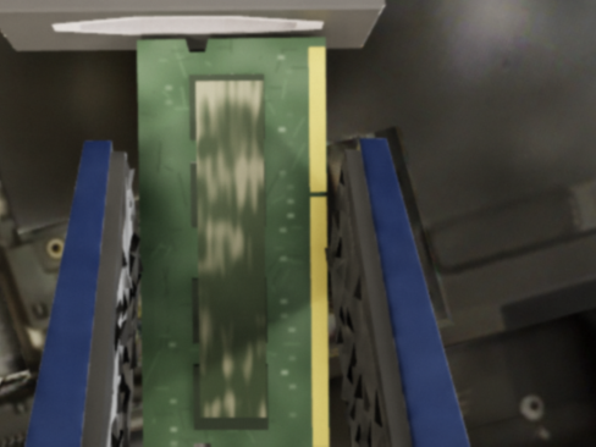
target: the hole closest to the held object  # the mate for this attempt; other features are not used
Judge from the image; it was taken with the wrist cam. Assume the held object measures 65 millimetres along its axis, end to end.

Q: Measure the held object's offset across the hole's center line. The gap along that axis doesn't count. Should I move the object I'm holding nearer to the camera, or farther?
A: I should move it nearer.
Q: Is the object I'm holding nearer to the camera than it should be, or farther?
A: It's farther than it should be.
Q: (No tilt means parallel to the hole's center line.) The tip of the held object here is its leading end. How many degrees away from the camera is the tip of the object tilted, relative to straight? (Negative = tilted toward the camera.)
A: -16°
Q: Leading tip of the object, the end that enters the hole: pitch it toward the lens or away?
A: Away
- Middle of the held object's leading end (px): x=230, y=38
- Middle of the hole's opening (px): x=187, y=25
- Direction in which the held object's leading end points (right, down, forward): [-0.01, -1.00, -0.03]
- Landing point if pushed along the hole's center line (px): x=230, y=32
